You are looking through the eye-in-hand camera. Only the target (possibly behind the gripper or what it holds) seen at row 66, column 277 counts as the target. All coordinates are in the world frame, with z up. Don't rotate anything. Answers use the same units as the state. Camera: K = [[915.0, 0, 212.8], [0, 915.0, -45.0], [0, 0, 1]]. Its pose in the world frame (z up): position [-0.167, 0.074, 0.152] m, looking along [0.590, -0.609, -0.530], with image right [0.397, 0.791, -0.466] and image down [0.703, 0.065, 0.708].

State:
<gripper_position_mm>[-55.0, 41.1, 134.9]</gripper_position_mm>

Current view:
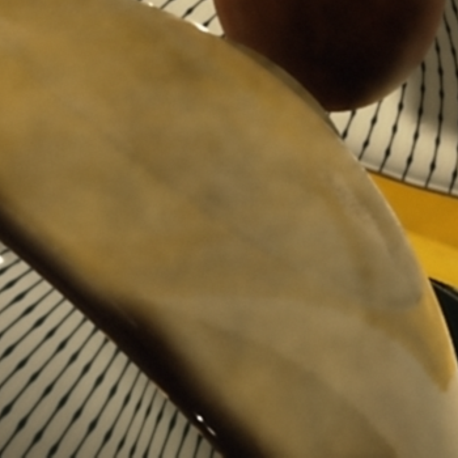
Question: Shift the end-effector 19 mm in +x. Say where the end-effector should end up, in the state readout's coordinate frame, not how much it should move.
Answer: [-36.0, 41.1, 134.9]

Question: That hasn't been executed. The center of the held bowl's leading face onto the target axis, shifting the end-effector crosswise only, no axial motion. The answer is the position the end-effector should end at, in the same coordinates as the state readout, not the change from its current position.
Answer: [-57.2, 44.0, 134.9]
